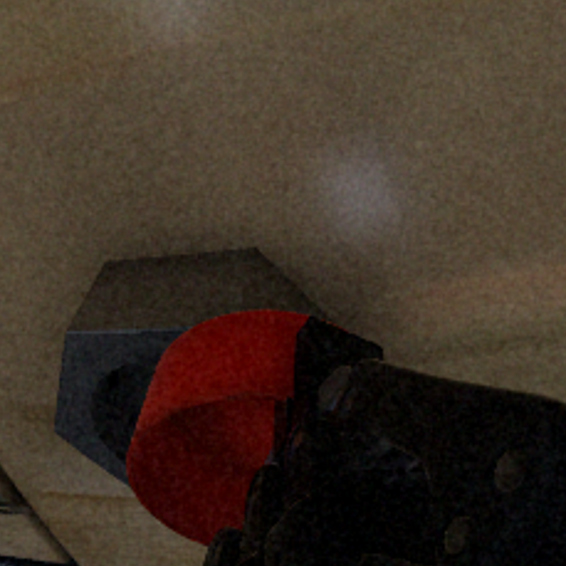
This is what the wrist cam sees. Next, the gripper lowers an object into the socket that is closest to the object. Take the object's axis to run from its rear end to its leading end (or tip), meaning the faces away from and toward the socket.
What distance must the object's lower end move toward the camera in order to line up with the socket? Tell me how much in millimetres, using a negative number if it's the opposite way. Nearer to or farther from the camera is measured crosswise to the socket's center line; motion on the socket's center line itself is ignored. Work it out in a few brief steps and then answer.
Leading end at (272, 396), socket at (193, 436)
Gap along the axis ≈ 4.2 mm
Pushed straight in, it lands at (274, 386)
Its miss has a component of 67.1 px toward the camera
Scale that way ≈ 1.98 px/mm
Offset = 67.1 / 1.98 = 33.9 mm
Answer: -33.9
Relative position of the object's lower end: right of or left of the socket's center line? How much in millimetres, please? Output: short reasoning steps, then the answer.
Leading end at (272, 396), socket at (193, 436)
Gap along the axis ≈ 4.2 mm
Pushed straight in, it lands at (274, 386)
Its miss has a component of 67.5 px right
Scale that way ≈ 3.17 px/mm
Offset = 67.5 / 3.17 = 21.3 mm
Answer: 21.3 mm right
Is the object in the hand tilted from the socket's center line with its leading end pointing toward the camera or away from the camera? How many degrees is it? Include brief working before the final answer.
Leading end at (272, 396)
20 mm back along its center line: (269, 447)
If it were straight, that would be at (263, 448)
The difference has a component of 1.8 px toward the camera
At about 2.17 px/mm, that's 1.8 / 2.17 = 0.8 mm
Its rear end leans asin(0.8 / 20) = 2° that way, so its leading end points away from the camera
Answer: 2° away
